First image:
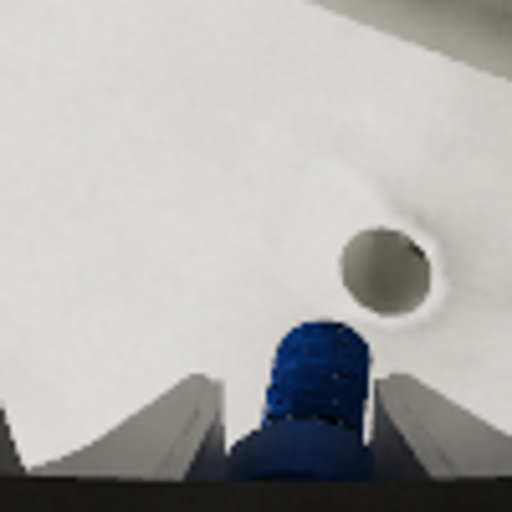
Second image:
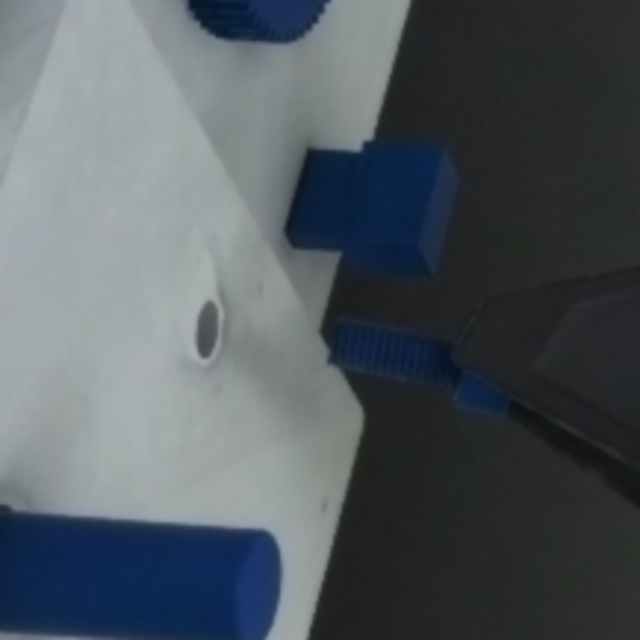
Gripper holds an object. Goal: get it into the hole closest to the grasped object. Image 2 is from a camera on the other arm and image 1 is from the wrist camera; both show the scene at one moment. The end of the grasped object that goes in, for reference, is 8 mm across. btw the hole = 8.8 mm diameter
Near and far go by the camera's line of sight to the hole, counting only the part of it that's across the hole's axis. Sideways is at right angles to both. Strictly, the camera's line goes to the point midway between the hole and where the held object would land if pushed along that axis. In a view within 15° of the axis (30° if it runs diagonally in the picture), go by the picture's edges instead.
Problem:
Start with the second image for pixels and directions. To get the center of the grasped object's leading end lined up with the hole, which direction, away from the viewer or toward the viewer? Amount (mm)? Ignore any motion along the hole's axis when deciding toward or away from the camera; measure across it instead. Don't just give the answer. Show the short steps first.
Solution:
The second image: leading end at (332, 340), hole at (208, 329)
The first image: leading end at (323, 356), hole at (385, 272)
Let g be the gap along the axis, d the offset away from the second image's camera, and s the offset downward in the second image
s ≈ 0.3 mm
In the second image it looks 18.2 mm out along the axis: 0.93 g + 0.36 d = 18.2
In the first image it looks 8.8 mm out along the axis: 0.52 g - 0.65 d + 0.55 s = 8.8
Solving: g = 18.9 mm, d = 1.8 mm
=> toward, 1.8 mm
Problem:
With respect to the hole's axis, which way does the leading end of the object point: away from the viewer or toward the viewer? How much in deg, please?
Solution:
toward, 18 deg
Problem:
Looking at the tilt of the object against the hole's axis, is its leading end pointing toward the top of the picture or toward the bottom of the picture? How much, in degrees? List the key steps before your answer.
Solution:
Leading end at (332, 340)
10 mm back along its center line: (398, 353)
If it were straight, that would be at (396, 345)
The difference has a component of 8.3 px toward the bottom of the picture
At about 6.48 px/mm, that's 8.3 / 6.48 = 1.3 mm
Its rear end leans asin(1.3 / 10) = 7° that way, so its leading end points toward the top of the picture
=> up, 7 deg
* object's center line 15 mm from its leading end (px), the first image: (308, 449)
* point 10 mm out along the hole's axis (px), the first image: (343, 313)
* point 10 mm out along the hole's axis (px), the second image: (272, 334)
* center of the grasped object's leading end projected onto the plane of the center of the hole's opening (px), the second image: (212, 332)
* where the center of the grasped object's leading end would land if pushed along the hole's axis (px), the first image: (404, 275)
